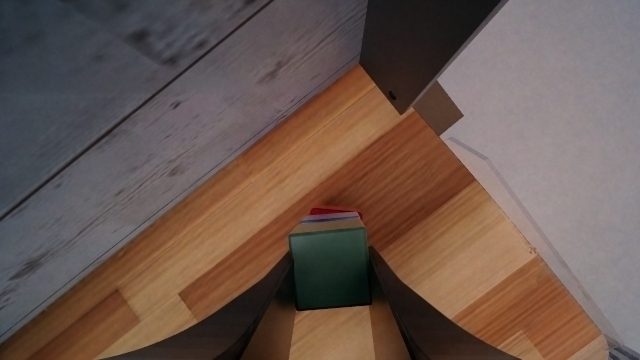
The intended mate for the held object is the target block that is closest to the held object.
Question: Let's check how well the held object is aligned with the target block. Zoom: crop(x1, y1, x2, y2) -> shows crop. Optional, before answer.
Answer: crop(300, 190, 410, 300)
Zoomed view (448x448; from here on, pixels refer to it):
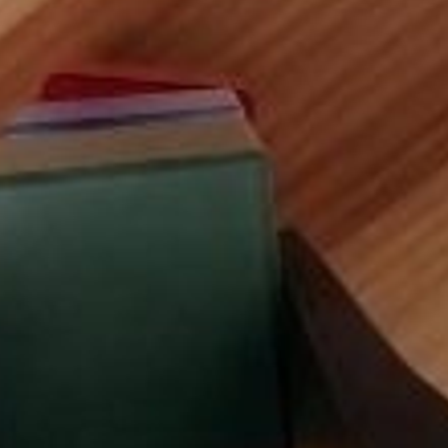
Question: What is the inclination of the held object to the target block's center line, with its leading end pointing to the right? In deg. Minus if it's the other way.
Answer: -1
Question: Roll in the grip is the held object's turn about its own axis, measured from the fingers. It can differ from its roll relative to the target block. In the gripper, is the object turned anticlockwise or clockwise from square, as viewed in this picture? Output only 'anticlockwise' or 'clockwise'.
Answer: anticlockwise
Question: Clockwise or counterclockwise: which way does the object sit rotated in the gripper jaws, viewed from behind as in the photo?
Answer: Counterclockwise
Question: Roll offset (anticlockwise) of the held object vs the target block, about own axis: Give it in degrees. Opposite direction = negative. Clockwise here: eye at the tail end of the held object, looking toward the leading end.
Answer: 1
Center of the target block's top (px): [130, 241]
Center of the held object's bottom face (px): [130, 256]
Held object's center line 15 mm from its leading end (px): [127, 288]
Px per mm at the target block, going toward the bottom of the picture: 8.6
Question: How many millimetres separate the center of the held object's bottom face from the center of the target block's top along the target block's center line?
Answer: Hard to tell from nearly end-on: about 4 to 21 mm. A look from the side would settle it.
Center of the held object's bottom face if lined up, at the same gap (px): [128, 255]
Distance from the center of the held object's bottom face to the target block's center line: 0 mm
